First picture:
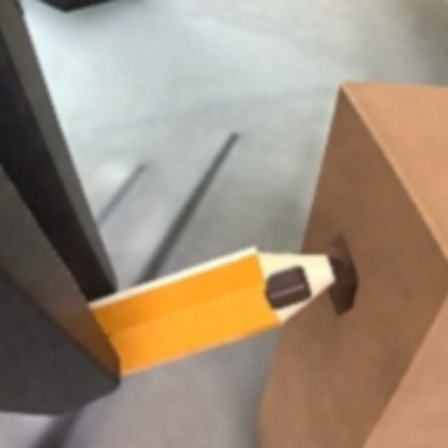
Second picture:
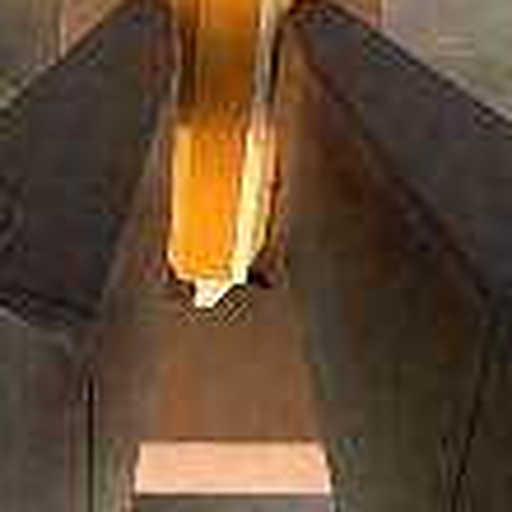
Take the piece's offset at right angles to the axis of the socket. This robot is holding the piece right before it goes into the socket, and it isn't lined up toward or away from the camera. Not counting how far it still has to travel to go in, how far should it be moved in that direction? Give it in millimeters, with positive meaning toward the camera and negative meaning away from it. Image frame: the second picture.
-8.5 mm
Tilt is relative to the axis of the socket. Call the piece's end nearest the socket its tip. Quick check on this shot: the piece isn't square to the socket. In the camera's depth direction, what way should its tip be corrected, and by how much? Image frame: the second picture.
Away from the camera, 23°
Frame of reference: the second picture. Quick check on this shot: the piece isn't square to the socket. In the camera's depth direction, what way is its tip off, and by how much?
Toward the camera, 23°
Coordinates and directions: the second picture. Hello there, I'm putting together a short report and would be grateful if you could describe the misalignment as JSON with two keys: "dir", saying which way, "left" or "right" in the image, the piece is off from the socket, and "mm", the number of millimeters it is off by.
{"dir": "left", "mm": 3.2}
